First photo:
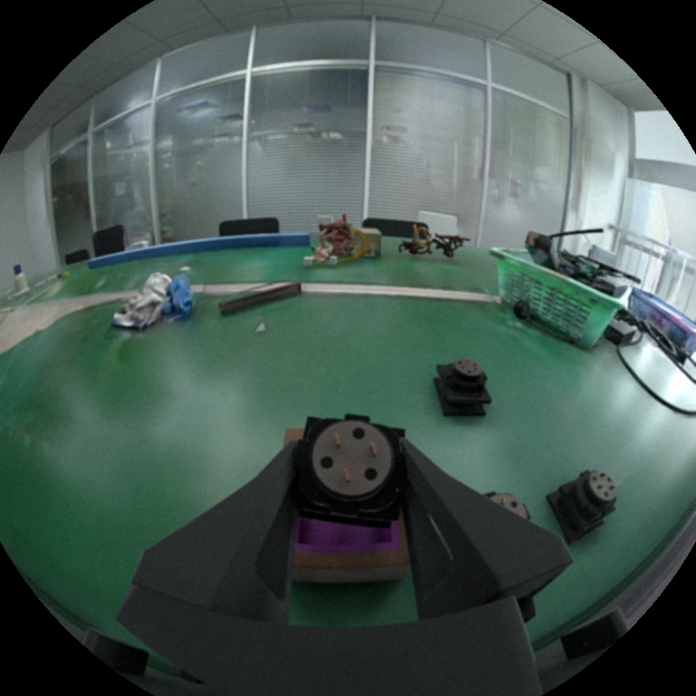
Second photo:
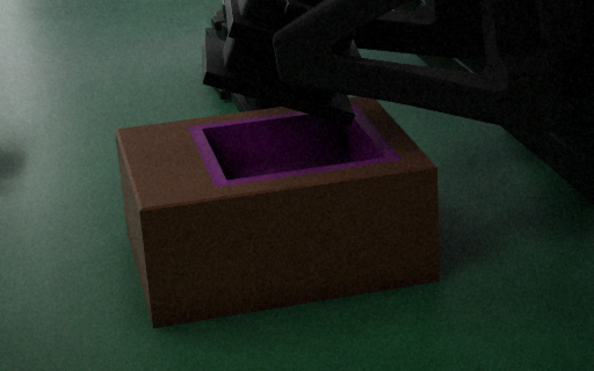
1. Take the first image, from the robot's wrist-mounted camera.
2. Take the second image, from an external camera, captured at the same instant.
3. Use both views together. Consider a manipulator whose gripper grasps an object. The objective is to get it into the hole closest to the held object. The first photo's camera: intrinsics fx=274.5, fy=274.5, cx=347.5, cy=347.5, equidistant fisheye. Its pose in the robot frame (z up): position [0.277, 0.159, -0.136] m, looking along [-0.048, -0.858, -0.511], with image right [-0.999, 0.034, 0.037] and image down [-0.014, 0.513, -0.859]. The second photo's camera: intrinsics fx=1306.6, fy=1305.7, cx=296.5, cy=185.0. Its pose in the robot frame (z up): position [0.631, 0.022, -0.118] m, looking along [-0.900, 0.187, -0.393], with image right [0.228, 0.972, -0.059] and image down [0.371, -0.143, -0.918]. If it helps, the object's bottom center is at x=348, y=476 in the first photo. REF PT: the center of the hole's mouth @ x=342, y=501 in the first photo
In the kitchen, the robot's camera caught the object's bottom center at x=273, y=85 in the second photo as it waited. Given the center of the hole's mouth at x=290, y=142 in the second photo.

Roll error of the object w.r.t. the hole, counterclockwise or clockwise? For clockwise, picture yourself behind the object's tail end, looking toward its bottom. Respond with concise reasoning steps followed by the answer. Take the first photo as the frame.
Across its bottom, its midline runs from x=303, y=469 to x=394, y=481
Matched to the hole, that would run from x=302, y=476 to x=394, y=474
So it's rolled about 9° clockwise
Answer: clockwise
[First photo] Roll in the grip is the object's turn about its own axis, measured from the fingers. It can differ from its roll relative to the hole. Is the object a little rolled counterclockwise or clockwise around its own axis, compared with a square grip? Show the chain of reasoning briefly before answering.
Across its bottom, its midline runs from x=303, y=469 to x=394, y=481
Square in the fingers, that would run from x=302, y=476 to x=394, y=474
So it's rolled about 9° clockwise
Answer: clockwise
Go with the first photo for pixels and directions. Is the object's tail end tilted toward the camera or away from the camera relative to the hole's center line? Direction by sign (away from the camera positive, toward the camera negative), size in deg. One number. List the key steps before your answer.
Bottom at x=348, y=476
30 mm back along its center line: x=351, y=460
If it were straight, that would be at x=352, y=433
The difference has a component of 23.7 px toward the camera
At about 2.15 px/mm, that's 23.7 / 2.15 = 11.0 mm
Its tail end leans asin(11.0 / 30) = 22° that way, so its bottom points away from the camera
Answer: -22
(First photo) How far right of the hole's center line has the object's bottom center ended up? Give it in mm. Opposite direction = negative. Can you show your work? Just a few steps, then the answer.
Bottom at x=348, y=476, hole at x=342, y=501
Gap along the axis ≈ 17.7 mm
Pushed straight in, it lands at x=347, y=495
Its miss has a component of 5.0 px right
Scale that way ≈ 2.05 px/mm
Offset = 5.0 / 2.05 = 2.4 mm
Answer: 2.4
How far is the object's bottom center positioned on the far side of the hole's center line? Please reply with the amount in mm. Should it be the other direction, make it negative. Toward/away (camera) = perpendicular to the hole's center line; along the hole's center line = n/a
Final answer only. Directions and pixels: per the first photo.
3.7
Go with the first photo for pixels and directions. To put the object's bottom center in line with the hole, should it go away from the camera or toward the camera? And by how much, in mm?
toward, 3.7 mm
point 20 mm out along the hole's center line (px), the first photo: x=343, y=480
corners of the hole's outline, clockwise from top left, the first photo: x=300, y=462, x=381, y=462, x=392, y=542, x=293, y=543
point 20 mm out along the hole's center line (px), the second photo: x=286, y=79
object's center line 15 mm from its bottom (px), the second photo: x=288, y=38
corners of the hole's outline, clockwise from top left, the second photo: x=201, y=128, x=346, y=109, x=386, y=157, x=226, y=180
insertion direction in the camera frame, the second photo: [0.06, 0.92, 0.39]
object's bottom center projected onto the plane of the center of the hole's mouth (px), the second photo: x=277, y=140
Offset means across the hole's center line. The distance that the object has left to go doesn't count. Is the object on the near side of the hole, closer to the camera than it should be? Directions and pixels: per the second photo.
No
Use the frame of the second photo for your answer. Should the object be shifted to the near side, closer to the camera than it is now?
Yes
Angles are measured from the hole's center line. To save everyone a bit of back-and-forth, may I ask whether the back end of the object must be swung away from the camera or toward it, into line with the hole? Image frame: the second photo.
Toward
